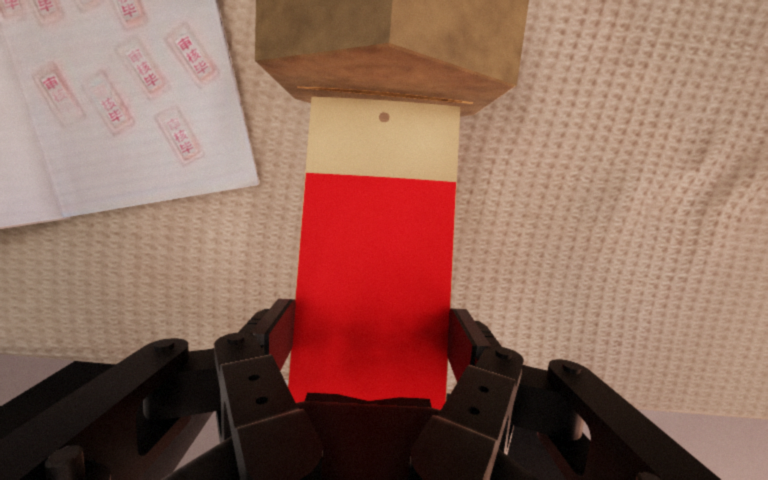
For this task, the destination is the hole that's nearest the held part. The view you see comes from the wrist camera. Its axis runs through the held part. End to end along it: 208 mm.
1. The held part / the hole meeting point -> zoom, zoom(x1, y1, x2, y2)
zoom(170, 70, 580, 480)
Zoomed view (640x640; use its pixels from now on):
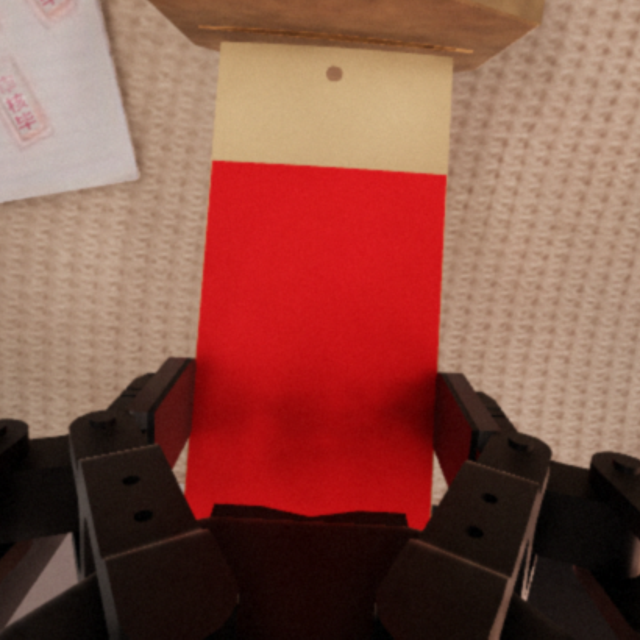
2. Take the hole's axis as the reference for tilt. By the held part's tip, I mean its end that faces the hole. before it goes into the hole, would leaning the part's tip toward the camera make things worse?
no
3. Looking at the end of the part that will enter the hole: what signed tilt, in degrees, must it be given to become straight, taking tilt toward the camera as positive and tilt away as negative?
14°
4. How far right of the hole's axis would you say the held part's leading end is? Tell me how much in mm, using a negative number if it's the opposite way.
0.6
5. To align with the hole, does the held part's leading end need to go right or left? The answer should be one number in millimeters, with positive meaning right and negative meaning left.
-0.6
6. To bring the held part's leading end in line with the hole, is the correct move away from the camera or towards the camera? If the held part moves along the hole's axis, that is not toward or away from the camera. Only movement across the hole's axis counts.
Away
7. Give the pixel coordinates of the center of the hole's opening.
[336, 37]
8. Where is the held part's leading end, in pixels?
[337, 47]
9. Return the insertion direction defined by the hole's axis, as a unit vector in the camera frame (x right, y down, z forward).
[0.08, -0.98, -0.17]
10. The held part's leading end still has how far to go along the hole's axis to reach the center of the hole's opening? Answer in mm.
4.2 mm
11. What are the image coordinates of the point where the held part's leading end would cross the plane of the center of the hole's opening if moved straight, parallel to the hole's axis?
[339, 33]
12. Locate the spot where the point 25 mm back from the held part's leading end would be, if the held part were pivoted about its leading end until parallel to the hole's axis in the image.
[330, 133]
